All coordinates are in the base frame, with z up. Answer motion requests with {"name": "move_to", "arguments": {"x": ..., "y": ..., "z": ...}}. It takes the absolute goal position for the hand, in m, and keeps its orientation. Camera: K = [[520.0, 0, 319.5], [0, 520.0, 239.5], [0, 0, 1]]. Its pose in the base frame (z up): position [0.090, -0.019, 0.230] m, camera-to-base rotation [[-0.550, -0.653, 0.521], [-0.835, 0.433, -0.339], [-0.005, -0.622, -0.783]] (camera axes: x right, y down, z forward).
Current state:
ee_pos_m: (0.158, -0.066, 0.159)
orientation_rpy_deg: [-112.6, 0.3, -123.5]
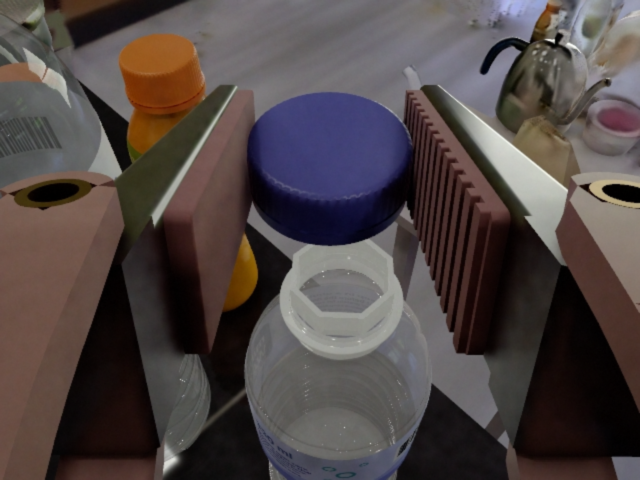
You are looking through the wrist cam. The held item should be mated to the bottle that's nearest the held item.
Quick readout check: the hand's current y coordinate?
-0.066
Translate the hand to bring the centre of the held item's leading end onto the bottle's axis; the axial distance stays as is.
{"name": "move_to", "arguments": {"x": 0.154, "y": -0.067, "z": 0.159}}
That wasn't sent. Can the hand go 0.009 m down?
{"name": "move_to", "arguments": {"x": 0.158, "y": -0.066, "z": 0.150}}
